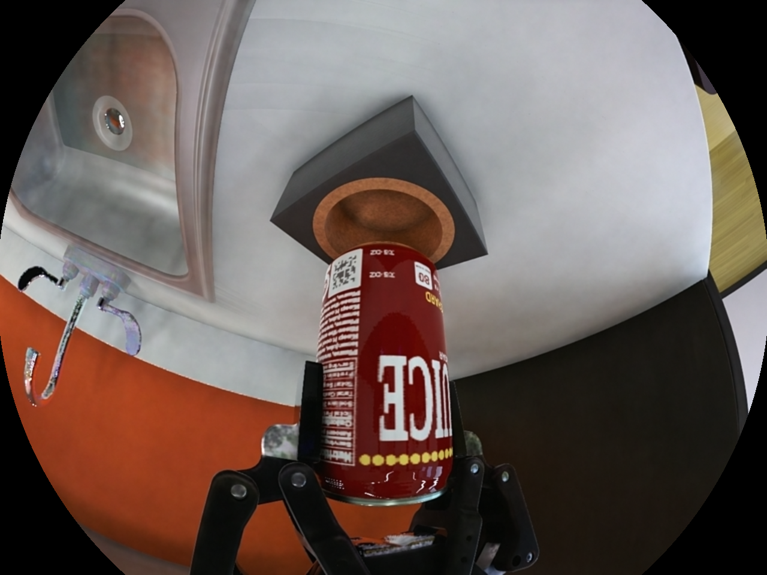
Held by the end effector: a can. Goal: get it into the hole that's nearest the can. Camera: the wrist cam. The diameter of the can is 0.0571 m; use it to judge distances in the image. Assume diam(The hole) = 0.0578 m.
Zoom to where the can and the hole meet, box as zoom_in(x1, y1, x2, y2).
zoom_in(110, 80, 530, 500)
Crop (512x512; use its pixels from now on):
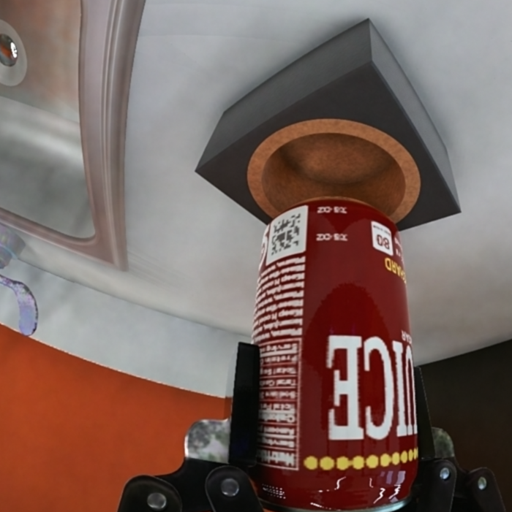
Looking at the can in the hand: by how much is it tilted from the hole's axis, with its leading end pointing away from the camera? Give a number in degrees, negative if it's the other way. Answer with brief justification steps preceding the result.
If it were straight, the can would be seen about 55° from end-on
It's seen about 56° from end-on
Its tail end leans 56 - 55 = 1° away from the camera, so its leading end points towards the camera
So: -1
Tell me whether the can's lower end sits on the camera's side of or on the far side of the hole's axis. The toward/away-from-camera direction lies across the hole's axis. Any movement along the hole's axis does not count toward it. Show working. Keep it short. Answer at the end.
Leading end at (331, 231), hole at (332, 189)
Gap along the axis ≈ 8.4 mm
Pushed straight in, it lands at (333, 216)
Its miss has a component of 26.3 px away from the camera
Scale that way ≈ 1.52 px/mm
Offset = 26.3 / 1.52 = 17.3 mm
So: far side
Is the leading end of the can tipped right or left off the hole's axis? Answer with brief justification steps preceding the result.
Leading end at (331, 231)
50 mm back along its center line: (331, 348)
If it were straight, that would be at (322, 347)
The difference has a component of 9.1 px right
At about 2.79 px/mm, that's 9.1 / 2.79 = 3.3 mm
Its tail end leans asin(3.3 / 50) = 4° that way, so its leading end points left
So: left
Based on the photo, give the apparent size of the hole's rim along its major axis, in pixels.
145 px
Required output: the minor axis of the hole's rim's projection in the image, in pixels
98 px
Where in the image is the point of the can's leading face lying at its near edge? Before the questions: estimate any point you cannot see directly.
(335, 194)
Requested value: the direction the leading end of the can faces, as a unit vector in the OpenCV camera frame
[0.00, -0.86, 0.50]
